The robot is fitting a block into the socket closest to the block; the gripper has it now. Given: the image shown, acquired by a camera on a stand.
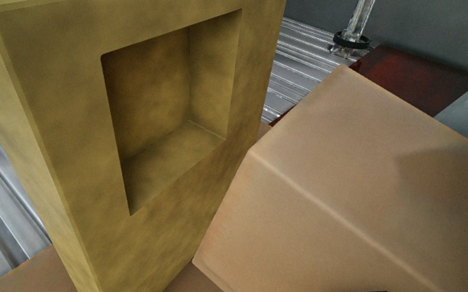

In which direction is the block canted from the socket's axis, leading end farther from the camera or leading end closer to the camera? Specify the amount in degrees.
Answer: 9° closer
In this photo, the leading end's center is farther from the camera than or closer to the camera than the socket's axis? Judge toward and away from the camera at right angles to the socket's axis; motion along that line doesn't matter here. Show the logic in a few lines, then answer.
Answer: Leading end at (263, 164), socket at (185, 113)
Gap along the axis ≈ 34.8 mm
Pushed straight in, it lands at (184, 122)
Its miss has a component of 3.2 px farther from the camera
Scale that way ≈ 1.46 px/mm
Offset = 3.2 / 1.46 = 2.2 mm
Answer: farther
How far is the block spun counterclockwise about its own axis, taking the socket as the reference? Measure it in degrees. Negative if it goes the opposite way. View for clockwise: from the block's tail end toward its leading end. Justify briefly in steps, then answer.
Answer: Across its leading end, its midline runs from (210, 221) to (299, 126)
Matched to the socket, that would run from (210, 221) to (299, 125)
So it's rolled about 0°
Answer: 0
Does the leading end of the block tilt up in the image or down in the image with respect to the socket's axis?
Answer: up
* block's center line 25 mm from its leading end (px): (328, 212)
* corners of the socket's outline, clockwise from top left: (99, 55), (242, 8), (225, 139), (130, 216)
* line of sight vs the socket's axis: 57°
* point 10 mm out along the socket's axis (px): (207, 124)
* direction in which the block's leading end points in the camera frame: [-0.77, -0.59, 0.23]
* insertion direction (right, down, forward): [-0.81, -0.44, 0.39]
